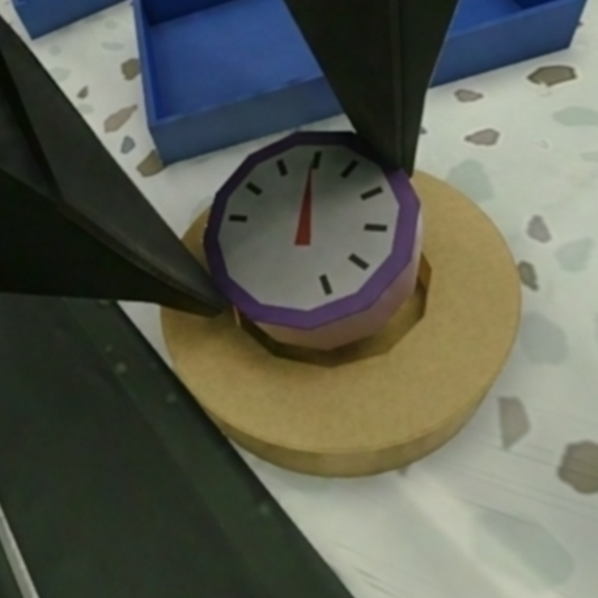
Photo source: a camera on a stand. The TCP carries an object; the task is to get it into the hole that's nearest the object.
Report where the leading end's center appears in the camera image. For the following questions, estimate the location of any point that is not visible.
(320,257)

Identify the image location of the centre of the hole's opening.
(325,276)

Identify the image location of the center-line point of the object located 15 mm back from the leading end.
(307,232)

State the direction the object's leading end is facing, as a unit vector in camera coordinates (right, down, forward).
[0.36, 0.31, 0.88]

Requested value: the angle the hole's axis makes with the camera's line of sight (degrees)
35 degrees

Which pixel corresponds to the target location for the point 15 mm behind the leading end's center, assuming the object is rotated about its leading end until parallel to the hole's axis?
(317,217)

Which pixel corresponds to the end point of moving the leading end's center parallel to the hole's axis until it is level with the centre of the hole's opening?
(322,276)

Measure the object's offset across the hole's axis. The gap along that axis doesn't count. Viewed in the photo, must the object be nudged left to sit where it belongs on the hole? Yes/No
No

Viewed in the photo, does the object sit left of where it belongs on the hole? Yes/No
Yes

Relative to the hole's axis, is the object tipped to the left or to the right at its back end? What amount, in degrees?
Left, 9 degrees

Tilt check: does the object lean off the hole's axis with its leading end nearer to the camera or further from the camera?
Further

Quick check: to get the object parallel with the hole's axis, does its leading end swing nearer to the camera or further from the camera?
Nearer
